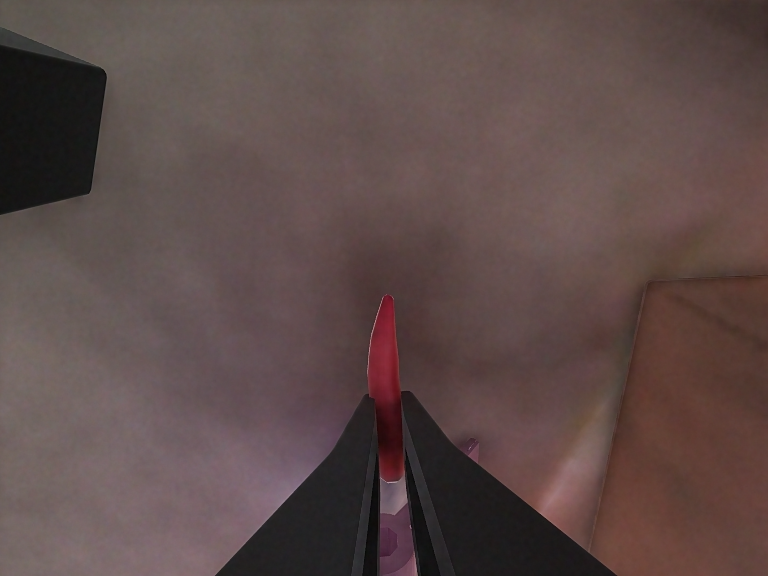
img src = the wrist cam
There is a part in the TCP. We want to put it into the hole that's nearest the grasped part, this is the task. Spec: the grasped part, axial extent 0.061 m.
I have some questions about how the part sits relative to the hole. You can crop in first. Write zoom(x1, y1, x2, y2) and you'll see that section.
zoom(270, 266, 580, 576)
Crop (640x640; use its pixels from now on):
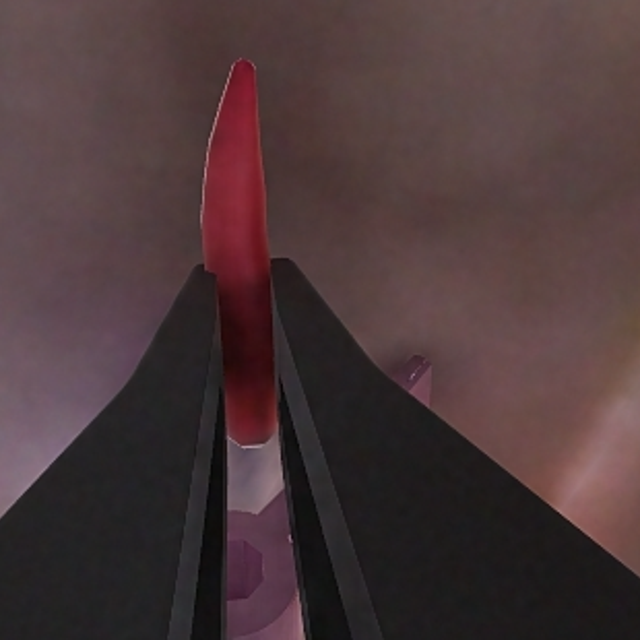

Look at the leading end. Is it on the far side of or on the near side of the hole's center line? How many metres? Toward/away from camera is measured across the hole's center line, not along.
near side, 0.003 m

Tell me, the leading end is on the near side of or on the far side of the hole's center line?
near side

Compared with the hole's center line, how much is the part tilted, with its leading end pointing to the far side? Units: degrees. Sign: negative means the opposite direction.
2

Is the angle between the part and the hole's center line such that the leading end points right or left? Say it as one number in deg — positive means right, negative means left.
1

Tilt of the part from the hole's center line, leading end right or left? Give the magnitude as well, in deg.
right, 1°

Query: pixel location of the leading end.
(252, 438)

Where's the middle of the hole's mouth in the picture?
(232, 569)

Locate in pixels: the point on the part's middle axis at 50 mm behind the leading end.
(232, 140)

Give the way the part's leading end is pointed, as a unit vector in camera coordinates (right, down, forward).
[0.05, 0.91, 0.40]

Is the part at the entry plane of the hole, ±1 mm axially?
no

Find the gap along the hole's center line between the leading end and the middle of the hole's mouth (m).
0.031 m

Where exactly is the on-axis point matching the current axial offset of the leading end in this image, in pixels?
(223, 423)

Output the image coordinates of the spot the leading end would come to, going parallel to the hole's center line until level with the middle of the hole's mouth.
(258, 585)

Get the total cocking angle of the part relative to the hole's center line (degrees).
2°
